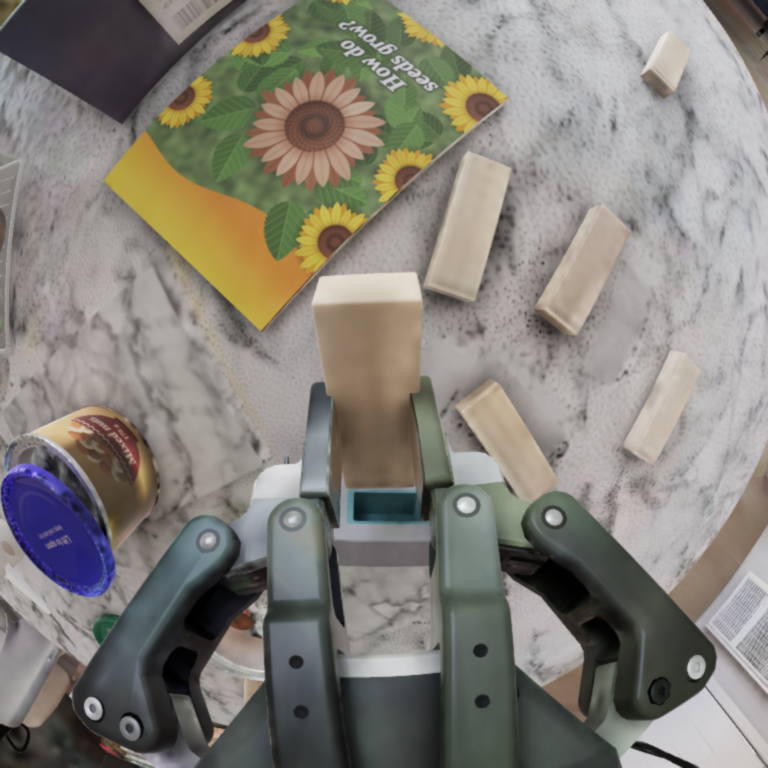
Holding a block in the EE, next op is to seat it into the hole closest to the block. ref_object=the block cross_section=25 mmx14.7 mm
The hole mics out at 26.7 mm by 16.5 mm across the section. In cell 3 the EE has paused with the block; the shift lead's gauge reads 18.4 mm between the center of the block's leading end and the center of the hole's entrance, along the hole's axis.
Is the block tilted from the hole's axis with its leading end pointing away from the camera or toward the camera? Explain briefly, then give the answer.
If it were straight, the block would be seen about 50° from end-on
It's seen about 35° from end-on
Its back end leans 50 - 35 = 15° toward the camera, so its leading end points away from the camera
Answer: Away
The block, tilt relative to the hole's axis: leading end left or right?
Right
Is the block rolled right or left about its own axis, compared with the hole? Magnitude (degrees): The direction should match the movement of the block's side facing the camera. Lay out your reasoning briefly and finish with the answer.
Across its leading end, its midline runs from (346, 473) to (413, 471)
Matched to the hole, that would run from (346, 474) to (413, 470)
So it's rolled about 2° left
Answer: 2 degrees left
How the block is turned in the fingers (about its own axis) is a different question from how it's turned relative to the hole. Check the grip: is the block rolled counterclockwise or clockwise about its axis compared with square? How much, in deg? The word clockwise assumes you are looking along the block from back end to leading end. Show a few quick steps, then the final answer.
Across its leading end, its midline runs from (346, 473) to (413, 471)
Square in the fingers, that would run from (346, 474) to (413, 470)
So it's rolled about 2° clockwise
Answer: 2 degrees clockwise
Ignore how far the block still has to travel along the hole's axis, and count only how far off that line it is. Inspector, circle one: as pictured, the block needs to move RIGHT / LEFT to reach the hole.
Right
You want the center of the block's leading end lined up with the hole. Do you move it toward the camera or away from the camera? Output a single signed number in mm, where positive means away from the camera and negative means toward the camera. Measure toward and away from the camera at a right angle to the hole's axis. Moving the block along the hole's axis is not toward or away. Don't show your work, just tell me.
0.9
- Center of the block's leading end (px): (379, 472)
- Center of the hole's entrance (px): (386, 506)
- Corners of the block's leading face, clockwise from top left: (347, 457), (412, 455), (414, 488), (345, 490)
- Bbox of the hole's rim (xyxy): [353, 491, 422, 521]
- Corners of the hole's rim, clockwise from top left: (353, 491), (417, 493), (422, 521), (353, 520)
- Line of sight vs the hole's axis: 45 degrees
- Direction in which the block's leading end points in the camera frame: [0.03, 0.74, 0.67]
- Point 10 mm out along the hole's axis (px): (388, 488)
